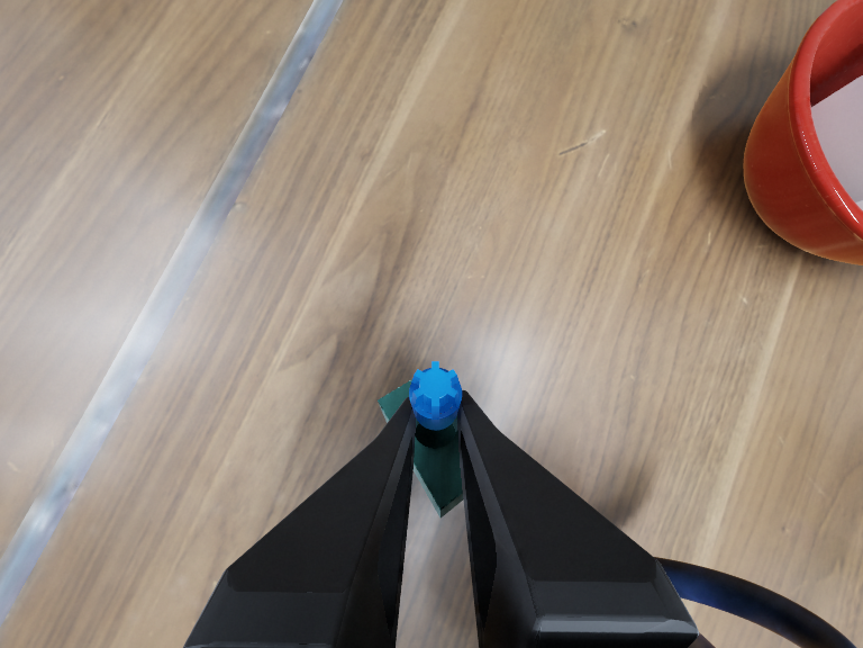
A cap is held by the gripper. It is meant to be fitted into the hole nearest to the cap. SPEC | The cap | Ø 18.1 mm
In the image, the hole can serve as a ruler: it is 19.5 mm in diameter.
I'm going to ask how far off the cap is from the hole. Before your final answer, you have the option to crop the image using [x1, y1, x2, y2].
[360, 320, 500, 460]
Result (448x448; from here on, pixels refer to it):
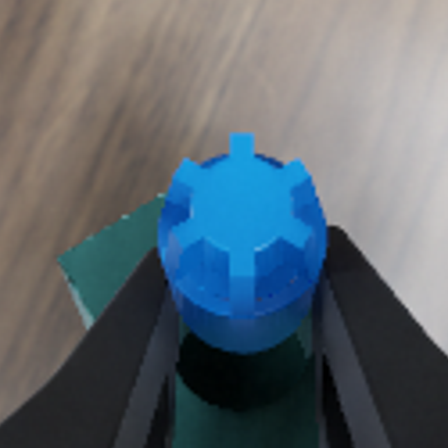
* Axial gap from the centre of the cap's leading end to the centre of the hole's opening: 0.0129 m
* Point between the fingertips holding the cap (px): (244, 274)

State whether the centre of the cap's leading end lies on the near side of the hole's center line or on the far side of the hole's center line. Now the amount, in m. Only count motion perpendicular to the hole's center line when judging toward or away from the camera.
0.0025 m to the far side

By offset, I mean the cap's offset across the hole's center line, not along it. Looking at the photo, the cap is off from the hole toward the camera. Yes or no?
No
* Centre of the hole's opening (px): (240, 334)

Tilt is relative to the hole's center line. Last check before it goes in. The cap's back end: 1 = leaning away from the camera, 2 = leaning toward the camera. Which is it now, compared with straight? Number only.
2

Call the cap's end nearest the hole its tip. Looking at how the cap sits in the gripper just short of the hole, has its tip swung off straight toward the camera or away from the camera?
Its tip has swung 7° away from the camera.
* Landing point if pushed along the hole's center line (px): (244, 315)
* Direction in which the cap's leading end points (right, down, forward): [0.02, 0.52, 0.86]

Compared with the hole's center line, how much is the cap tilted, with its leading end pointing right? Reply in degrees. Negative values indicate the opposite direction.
0
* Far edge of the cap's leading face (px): (240, 210)
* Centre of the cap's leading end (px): (243, 279)
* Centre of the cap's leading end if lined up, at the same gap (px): (238, 299)
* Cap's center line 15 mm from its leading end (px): (242, 243)
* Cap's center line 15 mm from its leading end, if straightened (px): (241, 228)
